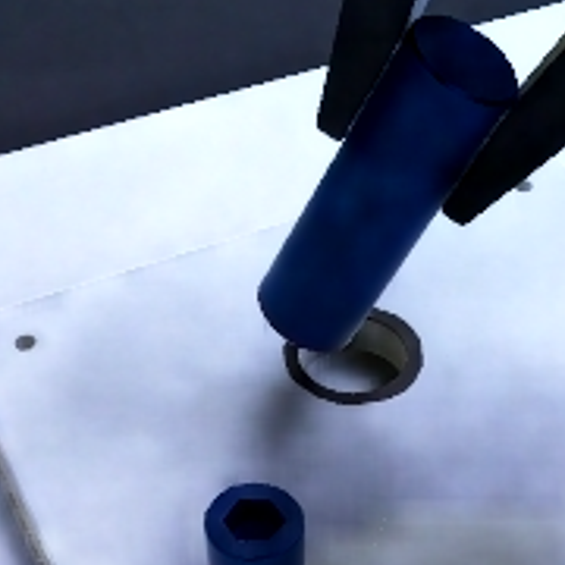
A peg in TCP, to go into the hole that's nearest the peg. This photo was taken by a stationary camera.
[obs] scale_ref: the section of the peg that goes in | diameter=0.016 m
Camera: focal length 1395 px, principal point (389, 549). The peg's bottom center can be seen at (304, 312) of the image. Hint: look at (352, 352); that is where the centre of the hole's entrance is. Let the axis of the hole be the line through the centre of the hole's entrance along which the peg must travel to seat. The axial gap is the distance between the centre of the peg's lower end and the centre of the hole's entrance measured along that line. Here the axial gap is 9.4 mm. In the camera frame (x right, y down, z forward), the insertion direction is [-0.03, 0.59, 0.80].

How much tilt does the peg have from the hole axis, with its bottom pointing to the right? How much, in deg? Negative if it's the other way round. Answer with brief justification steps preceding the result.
Bottom at (304, 312)
30 mm back along its center line: (396, 170)
If it were straight, that would be at (301, 149)
The difference has a component of 96.0 px to the right
At about 7.42 px/mm, that's 96.0 / 7.42 = 12.9 mm
Its back end leans asin(12.9 / 30) = 25° that way, so its bottom points to the left
So: -25
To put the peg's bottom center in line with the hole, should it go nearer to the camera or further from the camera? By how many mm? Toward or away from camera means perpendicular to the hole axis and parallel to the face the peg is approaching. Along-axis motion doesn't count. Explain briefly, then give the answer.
Bottom at (304, 312), hole at (352, 352)
Gap along the axis ≈ 9.4 mm
Pushed straight in, it lands at (306, 356)
Its miss has a component of 3.9 px nearer to the camera
Scale that way ≈ 4.61 px/mm
Offset = 3.9 / 4.61 = 0.8 mm
So: further, 0.8 mm
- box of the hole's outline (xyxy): [298, 313, 406, 391]
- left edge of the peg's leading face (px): (255, 296)
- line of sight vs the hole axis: 44 degrees
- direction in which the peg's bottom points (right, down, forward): [-0.46, 0.53, 0.72]
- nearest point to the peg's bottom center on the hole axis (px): (353, 309)
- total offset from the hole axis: 7.4 mm
